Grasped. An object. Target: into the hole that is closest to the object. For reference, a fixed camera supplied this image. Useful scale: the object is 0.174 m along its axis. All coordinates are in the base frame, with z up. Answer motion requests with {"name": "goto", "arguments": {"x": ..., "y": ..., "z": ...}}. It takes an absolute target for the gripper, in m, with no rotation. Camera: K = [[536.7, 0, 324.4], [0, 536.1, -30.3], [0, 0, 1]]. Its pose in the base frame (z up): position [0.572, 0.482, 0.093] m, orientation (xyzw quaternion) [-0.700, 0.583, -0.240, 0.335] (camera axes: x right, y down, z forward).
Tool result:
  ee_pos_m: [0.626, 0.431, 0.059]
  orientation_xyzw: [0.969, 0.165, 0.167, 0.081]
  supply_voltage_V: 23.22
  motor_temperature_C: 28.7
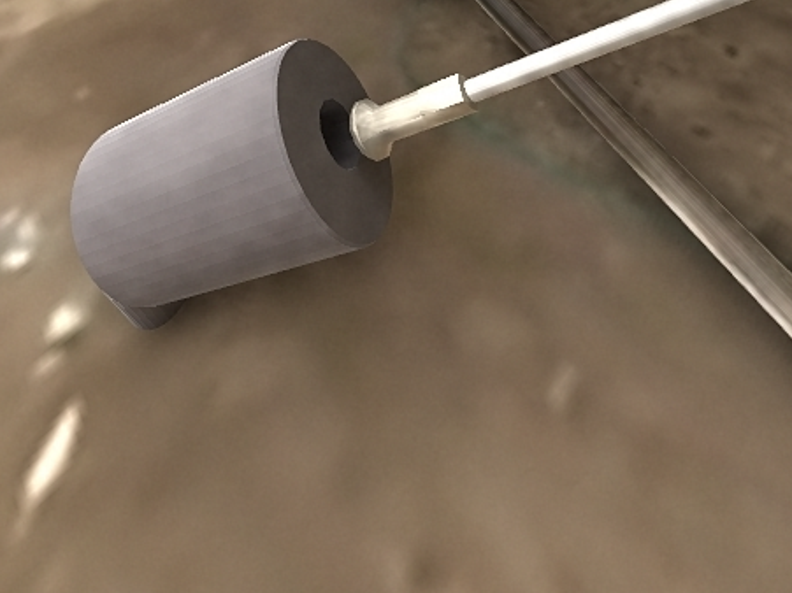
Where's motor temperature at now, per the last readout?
28.7 C
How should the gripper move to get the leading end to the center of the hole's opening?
{"name": "goto", "arguments": {"x": 0.624, "y": 0.434, "z": 0.062}}
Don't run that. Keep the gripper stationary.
{"name": "goto", "arguments": {"x": 0.626, "y": 0.431, "z": 0.059}}
